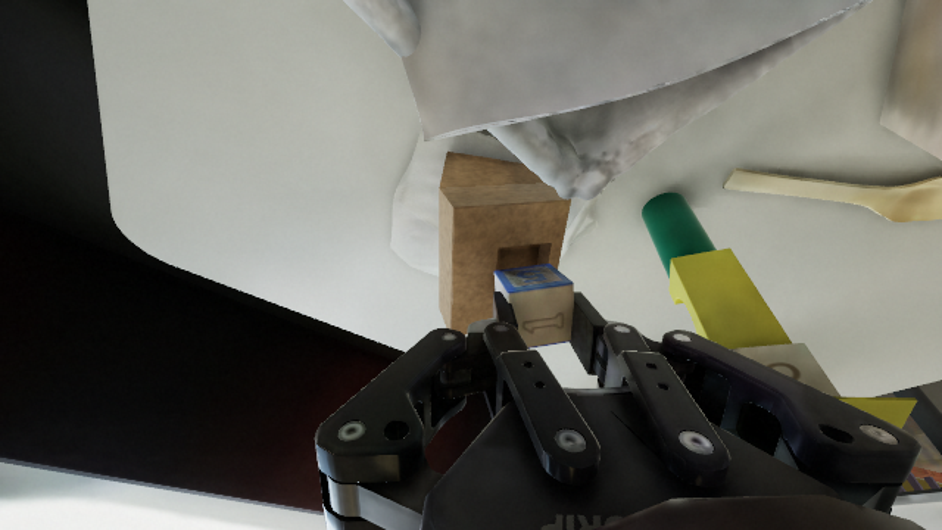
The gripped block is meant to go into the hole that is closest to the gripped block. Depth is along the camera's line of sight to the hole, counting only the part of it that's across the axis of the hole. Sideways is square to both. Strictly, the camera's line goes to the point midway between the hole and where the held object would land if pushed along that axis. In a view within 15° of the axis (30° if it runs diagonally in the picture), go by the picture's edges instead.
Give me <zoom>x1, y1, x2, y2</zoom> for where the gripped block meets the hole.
<zoom>430, 210, 600, 380</zoom>
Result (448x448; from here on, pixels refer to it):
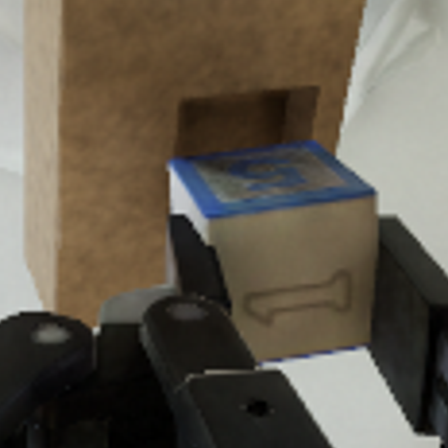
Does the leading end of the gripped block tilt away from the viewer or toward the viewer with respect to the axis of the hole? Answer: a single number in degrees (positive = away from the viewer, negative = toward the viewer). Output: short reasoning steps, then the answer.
If it were straight, the gripped block would be seen about 43° from end-on
It's seen about 27° from end-on
Its back end leans 43 - 27 = 16° toward the viewer, so its leading end points away from the viewer
Final answer: 16
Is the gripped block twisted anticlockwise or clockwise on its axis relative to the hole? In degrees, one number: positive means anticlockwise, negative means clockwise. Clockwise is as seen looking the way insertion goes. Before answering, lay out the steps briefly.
Across its leading end, its midline runs from x=172, y=229 to x=316, y=208
Matched to the hole, that would run from x=172, y=223 to x=316, y=214
So it's rolled about 5° anticlockwise
Final answer: 5
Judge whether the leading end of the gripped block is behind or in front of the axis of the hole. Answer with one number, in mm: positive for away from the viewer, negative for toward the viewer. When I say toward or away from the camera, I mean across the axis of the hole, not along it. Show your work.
Leading end at x=245, y=218, hole at x=242, y=159
Gap along the axis ≈ 12.6 mm
Pushed straight in, it lands at x=220, y=185
Its miss has a component of 7.4 px away from the viewer
Scale that way ≈ 3.63 px/mm
Offset = 7.4 / 3.63 = 2.0 mm
Final answer: 2.0
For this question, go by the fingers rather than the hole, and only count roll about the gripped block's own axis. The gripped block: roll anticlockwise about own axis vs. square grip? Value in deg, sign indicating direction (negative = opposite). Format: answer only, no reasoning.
6
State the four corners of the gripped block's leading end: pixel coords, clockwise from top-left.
x=167, y=158, x=315, y=138, x=318, y=276, x=177, y=297
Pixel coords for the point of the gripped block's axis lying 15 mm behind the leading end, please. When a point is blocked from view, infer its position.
x=268, y=248
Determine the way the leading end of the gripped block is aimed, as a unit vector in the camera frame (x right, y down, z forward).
[-0.14, -0.29, 0.95]
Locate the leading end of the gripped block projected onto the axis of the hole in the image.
x=269, y=191
